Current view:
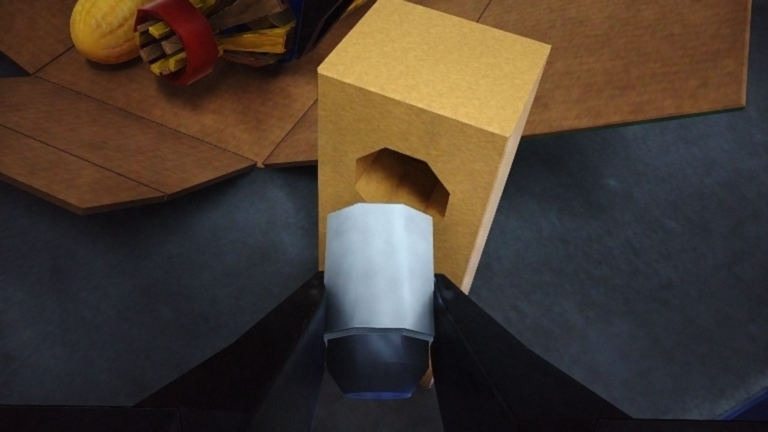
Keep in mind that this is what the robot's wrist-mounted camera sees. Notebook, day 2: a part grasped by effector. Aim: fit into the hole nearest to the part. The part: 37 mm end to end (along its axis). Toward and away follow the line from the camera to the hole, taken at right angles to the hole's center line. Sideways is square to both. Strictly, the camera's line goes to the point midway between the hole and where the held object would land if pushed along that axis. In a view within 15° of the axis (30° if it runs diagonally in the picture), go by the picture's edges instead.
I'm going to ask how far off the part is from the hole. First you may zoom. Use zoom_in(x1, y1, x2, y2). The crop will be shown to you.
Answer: zoom_in(150, 60, 520, 430)
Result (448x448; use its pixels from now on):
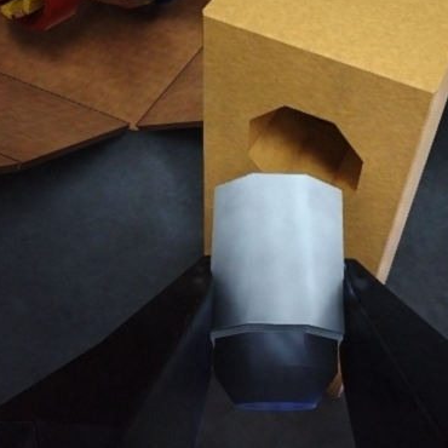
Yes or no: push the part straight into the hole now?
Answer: No. Tilt the part's rear end 27 deg left and 13 deg towards the camera, pivoting on its leading end. Then push it straight in.
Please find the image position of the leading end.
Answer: x=277, y=196
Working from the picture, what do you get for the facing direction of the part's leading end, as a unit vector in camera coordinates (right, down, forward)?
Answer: [0.01, -0.92, 0.38]
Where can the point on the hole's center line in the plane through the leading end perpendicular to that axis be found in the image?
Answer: x=279, y=197
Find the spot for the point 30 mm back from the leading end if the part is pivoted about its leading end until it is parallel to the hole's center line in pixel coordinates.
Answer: x=200, y=327
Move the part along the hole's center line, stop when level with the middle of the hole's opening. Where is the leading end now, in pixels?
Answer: x=301, y=156
